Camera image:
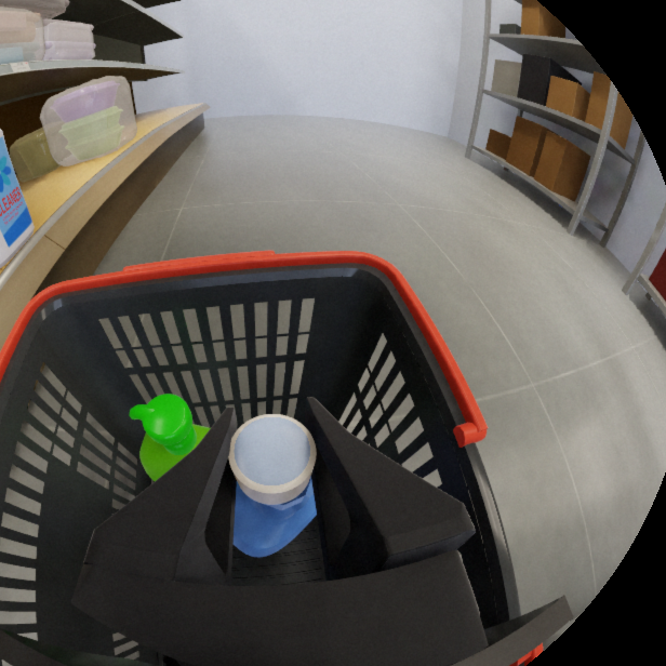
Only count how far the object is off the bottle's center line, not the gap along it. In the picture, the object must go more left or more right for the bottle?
More right

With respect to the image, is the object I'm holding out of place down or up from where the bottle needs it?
up

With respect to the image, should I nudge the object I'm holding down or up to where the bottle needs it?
down

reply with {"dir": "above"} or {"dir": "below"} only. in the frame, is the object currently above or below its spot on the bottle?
{"dir": "above"}

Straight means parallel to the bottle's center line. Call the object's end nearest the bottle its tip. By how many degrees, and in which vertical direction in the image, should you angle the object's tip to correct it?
3° up

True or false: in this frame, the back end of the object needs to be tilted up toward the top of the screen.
False

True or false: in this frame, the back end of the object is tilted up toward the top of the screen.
True
